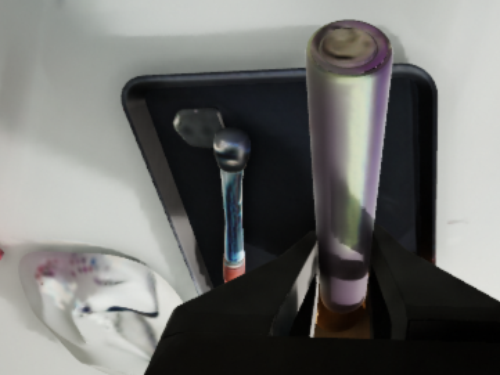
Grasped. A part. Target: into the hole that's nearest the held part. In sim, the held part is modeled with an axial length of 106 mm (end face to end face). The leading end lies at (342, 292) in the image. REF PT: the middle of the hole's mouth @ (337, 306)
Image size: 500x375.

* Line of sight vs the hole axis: 29 degrees
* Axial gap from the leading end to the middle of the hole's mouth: 5 mm
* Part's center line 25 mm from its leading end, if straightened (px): (334, 256)
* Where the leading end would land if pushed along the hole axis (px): (343, 298)
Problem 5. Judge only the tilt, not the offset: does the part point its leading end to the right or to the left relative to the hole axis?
Left
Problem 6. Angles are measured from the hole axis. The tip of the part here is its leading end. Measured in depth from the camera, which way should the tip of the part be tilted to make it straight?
Toward the camera
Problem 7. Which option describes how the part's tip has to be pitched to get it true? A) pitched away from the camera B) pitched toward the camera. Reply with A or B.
B
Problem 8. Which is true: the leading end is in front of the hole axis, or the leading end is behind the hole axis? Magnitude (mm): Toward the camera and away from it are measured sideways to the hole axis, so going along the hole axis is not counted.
Behind, 3 mm
